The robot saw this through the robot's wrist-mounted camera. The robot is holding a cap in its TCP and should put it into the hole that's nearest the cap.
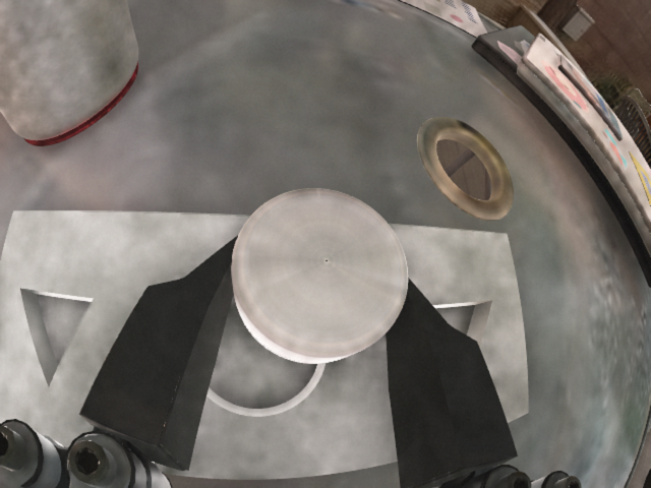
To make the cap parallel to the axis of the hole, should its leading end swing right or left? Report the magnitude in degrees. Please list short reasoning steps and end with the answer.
Leading end at [312, 286]
10 mm back along its center line: [319, 273]
If it were straight, that would be at [319, 277]
The difference has a component of 0.8 px left
At about 4.01 px/mm, that's 0.8 / 4.01 = 0.2 mm
Its tail end leans asin(0.2 / 10) = 1° that way, so its leading end points right
Answer: Left, 1°
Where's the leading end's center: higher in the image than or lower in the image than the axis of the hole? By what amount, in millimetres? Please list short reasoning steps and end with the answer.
Leading end at [312, 286], hole at [255, 345]
Gap along the axis ≈ 10.5 mm
Pushed straight in, it lands at [306, 292]
Its miss has a component of 55.4 px up in the image
Scale that way ≈ 3.27 px/mm
Offset = 55.4 / 3.27 = 16.9 mm
Answer: Higher, 16.9 mm
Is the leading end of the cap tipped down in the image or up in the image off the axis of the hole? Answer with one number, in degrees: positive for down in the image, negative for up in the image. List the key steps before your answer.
Leading end at [312, 286]
10 mm back along its center line: [319, 273]
If it were straight, that would be at [319, 277]
The difference has a component of 3.8 px up in the image
At about 3.96 px/mm, that's 3.8 / 3.96 = 1.0 mm
Its tail end leans asin(1.0 / 10) = 6° that way, so its leading end points down in the image
Answer: +6
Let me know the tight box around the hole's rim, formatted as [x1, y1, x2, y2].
[183, 274, 327, 416]
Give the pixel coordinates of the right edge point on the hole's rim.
[327, 347]
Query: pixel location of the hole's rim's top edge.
[258, 274]
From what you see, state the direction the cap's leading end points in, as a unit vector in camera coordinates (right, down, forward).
[-0.21, 0.43, 0.88]
